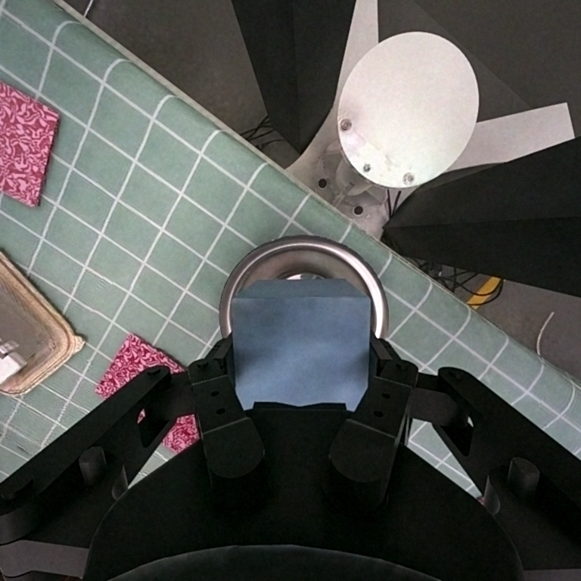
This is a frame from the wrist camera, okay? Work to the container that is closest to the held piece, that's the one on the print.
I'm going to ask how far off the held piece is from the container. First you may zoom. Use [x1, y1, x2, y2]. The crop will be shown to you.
[150, 150, 440, 440]
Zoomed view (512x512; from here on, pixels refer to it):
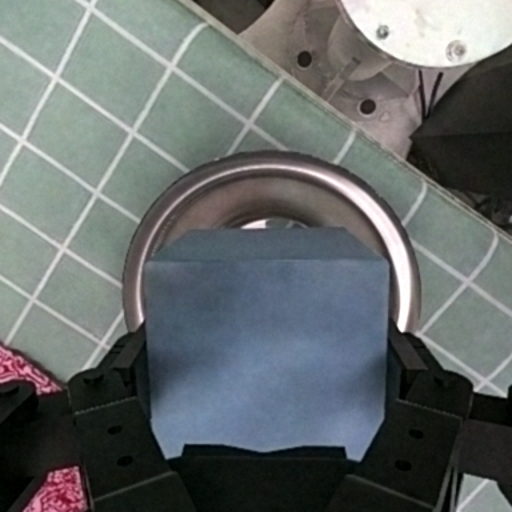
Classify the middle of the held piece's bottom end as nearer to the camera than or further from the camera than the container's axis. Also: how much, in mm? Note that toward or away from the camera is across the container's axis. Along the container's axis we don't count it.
0 mm
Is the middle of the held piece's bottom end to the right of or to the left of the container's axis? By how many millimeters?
Left, 1 mm
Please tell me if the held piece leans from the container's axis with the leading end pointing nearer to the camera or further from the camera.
Further
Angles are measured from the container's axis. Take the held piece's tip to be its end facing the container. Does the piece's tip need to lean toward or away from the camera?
It needs to lean toward the camera.
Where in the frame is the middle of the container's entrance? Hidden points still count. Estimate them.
(269, 303)
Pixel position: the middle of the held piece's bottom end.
(267, 307)
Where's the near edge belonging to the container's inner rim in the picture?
(274, 153)
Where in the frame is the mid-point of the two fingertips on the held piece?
(267, 343)
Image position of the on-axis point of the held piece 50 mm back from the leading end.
(267, 355)
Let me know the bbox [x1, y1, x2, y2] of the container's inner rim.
[126, 155, 415, 430]
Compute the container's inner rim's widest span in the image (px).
290 px
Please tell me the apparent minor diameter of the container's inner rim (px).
274 px
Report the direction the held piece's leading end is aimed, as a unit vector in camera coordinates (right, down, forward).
[0.05, -0.18, 0.98]
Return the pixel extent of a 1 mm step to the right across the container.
2.2
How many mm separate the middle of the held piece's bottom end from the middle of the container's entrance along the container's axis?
6 mm
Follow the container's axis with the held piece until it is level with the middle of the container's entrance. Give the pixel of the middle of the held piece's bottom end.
(267, 303)
